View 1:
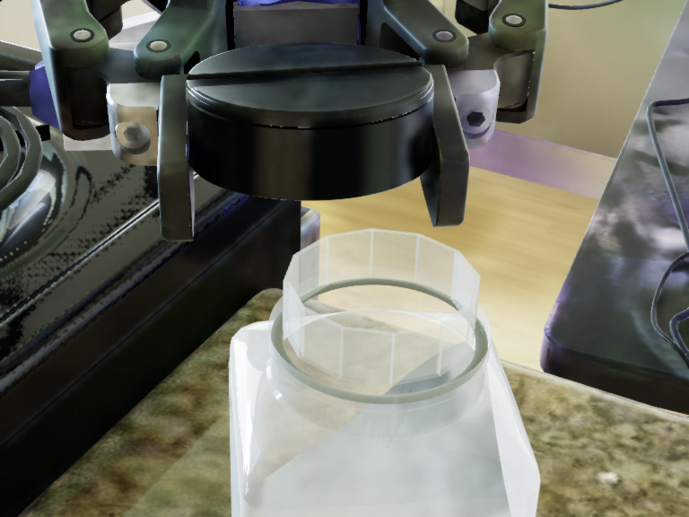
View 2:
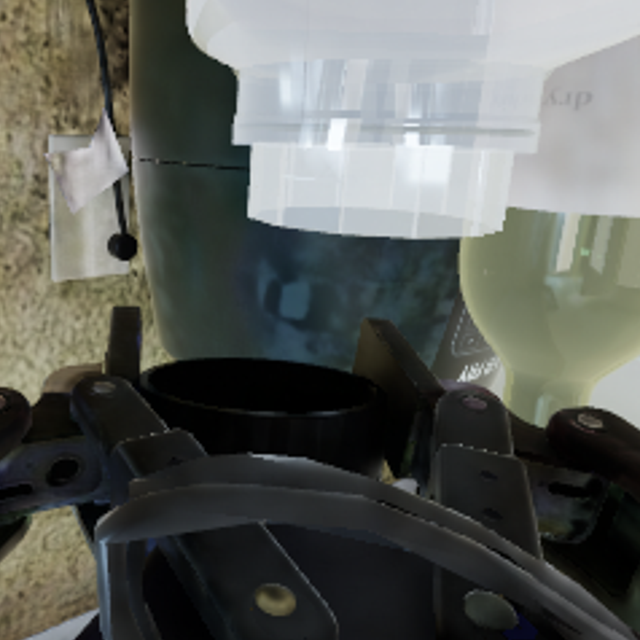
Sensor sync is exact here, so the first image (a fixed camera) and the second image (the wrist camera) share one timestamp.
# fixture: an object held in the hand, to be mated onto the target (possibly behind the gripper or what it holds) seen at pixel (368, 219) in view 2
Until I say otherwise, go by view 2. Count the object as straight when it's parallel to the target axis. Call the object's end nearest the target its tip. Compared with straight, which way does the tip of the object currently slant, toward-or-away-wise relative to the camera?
Away from the camera
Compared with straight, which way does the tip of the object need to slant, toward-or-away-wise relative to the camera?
Toward the camera
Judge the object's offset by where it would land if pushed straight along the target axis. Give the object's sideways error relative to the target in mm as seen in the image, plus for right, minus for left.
-19.8 mm
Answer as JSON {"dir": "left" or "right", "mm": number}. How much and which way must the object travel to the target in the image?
{"dir": "right", "mm": 19.8}
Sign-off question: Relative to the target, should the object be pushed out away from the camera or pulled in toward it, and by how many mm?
In toward the camera, 0.9 mm
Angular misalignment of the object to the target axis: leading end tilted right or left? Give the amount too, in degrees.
left, 1.2 degrees
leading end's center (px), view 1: [310, 156]
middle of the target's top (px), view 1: [382, 278]
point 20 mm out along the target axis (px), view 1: [386, 208]
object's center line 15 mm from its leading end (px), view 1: [310, 93]
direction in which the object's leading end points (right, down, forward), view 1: [0.00, 0.91, 0.41]
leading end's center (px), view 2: [259, 381]
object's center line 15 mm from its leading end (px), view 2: [256, 446]
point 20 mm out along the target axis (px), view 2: [358, 314]
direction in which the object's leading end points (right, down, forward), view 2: [0.03, -0.99, -0.13]
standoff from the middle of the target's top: 37.5 mm
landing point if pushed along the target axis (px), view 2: [270, 213]
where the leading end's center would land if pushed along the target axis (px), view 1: [307, 293]
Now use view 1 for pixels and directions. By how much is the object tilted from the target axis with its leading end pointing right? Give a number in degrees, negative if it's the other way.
1.6
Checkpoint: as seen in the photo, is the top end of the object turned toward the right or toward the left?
left
